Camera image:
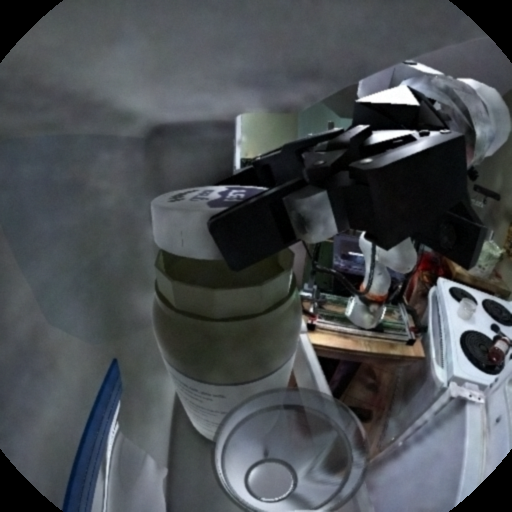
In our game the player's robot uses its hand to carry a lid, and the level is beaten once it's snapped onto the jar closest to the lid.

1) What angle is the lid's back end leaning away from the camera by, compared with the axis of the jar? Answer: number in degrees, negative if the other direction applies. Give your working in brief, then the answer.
If it were straight, the lid would be seen about 72° from end-on
It's seen about 72° from end-on
Its back end leans 72 - 72 = 0°
Answer: 0
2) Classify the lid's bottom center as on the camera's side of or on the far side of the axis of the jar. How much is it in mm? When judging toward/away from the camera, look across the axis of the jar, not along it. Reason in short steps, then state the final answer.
Bottom at (225, 229), jar at (224, 251)
Gap along the axis ≈ 6.4 mm
Pushed straight on, it lands at (225, 240)
Its miss has a component of 10.7 px away from the camera
Scale that way ≈ 0.73 px/mm
Offset = 10.7 / 0.73 = 14.7 mm
Answer: far side, 14.7 mm
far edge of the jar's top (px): (223, 229)
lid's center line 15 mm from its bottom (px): (224, 201)
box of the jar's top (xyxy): [155, 229, 294, 289]
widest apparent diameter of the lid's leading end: 142 px
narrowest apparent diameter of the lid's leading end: 48 px
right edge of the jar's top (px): (292, 248)
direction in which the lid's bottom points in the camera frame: [-0.03, 0.90, 0.42]
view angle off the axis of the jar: 66°
